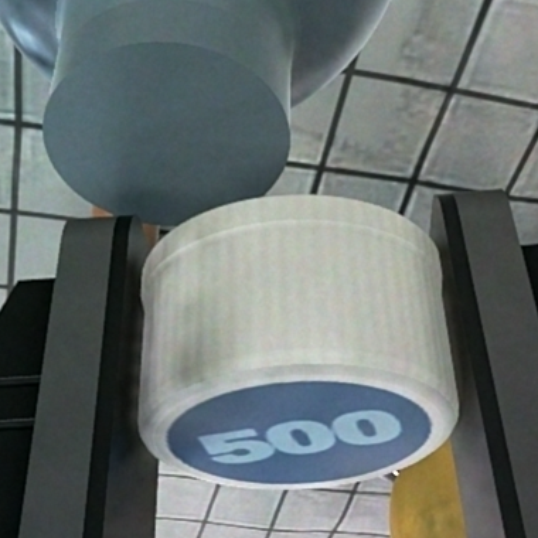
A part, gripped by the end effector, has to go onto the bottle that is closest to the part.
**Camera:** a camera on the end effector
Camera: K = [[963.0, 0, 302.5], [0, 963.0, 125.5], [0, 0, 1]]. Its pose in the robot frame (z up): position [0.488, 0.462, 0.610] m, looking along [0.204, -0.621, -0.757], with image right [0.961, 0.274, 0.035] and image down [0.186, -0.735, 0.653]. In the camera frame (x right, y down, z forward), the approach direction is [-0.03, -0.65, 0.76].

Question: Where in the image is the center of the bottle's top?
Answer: (167, 141)

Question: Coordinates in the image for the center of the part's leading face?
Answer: (292, 279)

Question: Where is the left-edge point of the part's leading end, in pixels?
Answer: (142, 279)

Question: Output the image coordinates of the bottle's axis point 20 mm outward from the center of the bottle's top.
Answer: (150, 296)

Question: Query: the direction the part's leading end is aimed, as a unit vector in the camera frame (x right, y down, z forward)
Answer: [-0.05, -0.77, 0.64]

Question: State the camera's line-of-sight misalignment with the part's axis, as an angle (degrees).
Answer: 60

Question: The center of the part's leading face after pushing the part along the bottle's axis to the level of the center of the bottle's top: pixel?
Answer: (290, 227)

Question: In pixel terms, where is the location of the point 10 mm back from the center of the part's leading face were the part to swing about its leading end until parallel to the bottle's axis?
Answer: (295, 358)

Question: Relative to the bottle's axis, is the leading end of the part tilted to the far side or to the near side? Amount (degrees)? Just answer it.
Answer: 10° to the near side

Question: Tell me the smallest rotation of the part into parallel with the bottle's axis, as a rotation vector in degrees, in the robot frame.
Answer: [-9, -3, 0]

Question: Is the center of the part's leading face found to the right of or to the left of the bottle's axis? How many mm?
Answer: 13.3 mm right

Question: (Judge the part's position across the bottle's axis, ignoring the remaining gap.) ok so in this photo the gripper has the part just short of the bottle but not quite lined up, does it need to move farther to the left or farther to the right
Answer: farther to the left

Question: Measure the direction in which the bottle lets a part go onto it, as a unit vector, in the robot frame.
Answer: [0.00, 0.00, -1.00]

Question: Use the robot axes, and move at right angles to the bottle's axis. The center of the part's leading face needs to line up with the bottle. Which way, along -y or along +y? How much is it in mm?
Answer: 9.2 mm +y

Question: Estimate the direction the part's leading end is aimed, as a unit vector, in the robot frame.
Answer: [-0.06, 0.16, -0.99]

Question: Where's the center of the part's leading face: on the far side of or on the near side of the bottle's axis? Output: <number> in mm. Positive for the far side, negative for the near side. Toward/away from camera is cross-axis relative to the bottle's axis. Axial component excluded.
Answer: 12.2

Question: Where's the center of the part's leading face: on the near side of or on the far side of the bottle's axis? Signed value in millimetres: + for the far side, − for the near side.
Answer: 12.2

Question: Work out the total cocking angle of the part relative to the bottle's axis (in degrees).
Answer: 10
